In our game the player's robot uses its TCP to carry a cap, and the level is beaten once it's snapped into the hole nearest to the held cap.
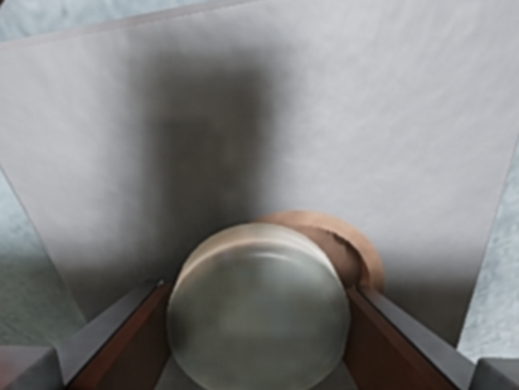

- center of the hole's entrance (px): (290, 301)
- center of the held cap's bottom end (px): (257, 301)
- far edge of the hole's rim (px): (295, 358)
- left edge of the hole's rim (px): (213, 310)
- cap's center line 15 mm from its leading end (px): (258, 334)
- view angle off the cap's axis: 29°
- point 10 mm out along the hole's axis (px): (294, 323)
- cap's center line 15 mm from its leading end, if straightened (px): (258, 339)
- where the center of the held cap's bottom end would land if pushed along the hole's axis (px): (257, 294)
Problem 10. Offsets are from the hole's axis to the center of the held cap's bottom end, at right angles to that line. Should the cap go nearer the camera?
No
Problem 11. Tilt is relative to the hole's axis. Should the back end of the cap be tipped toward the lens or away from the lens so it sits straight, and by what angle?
Away from the lens, 5°
